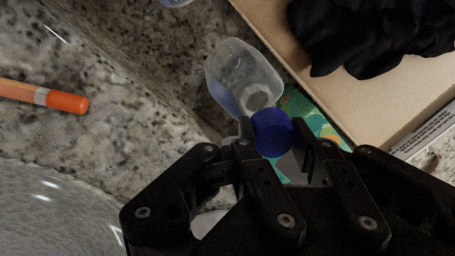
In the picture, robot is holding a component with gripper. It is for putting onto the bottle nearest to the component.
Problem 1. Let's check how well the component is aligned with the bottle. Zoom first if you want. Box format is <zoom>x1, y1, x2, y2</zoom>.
<zoom>220, 50, 330, 160</zoom>
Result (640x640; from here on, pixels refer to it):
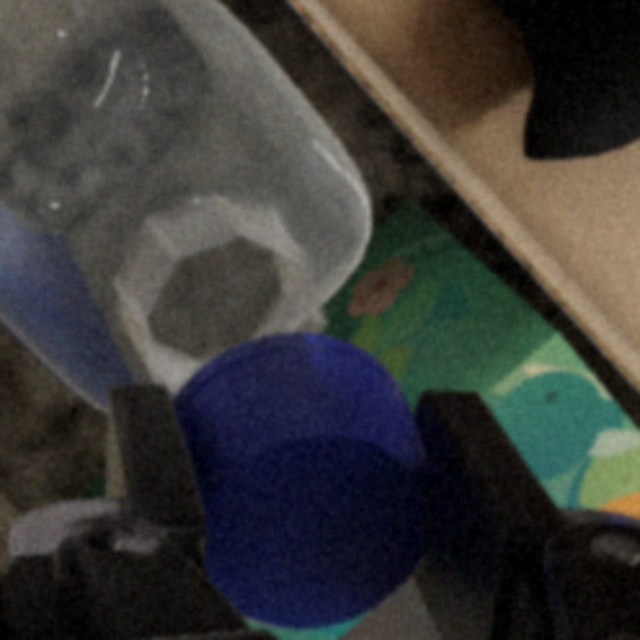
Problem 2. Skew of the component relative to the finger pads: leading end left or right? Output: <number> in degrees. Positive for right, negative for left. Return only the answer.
-1
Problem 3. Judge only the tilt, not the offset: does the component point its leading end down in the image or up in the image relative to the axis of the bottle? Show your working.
Leading end at (282, 446)
20 mm back along its center line: (312, 528)
If it were straight, that would be at (332, 519)
The difference has a component of 8.5 px down in the image
At about 8.03 px/mm, that's 8.5 / 8.03 = 1.1 mm
Its rear end leans asin(1.1 / 20) = 3° that way, so its leading end points up in the image
So: up
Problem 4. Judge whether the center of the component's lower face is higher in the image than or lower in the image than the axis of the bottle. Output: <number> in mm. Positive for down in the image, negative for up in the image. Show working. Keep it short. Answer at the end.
Leading end at (282, 446), bottle at (231, 321)
Gap along the axis ≈ 17.7 mm
Pushed straight on, it lands at (246, 393)
Its miss has a component of 73.2 px down in the image
Scale that way ≈ 7.02 px/mm
Offset = 73.2 / 7.02 = 10.4 mm
So: 10.4
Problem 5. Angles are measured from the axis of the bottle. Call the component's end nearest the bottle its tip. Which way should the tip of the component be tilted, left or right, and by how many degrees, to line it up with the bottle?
Left, 6 degrees
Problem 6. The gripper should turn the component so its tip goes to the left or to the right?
So the tip goes to the left.
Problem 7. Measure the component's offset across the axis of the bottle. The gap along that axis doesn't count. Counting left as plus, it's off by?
-2.6 mm
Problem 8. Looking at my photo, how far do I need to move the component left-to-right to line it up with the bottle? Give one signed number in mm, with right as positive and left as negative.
-2.6 mm
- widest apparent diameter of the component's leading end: 259 px
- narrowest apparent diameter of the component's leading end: 220 px
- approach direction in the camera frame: [-0.13, -0.41, 0.90]
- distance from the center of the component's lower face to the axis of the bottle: 10.7 mm
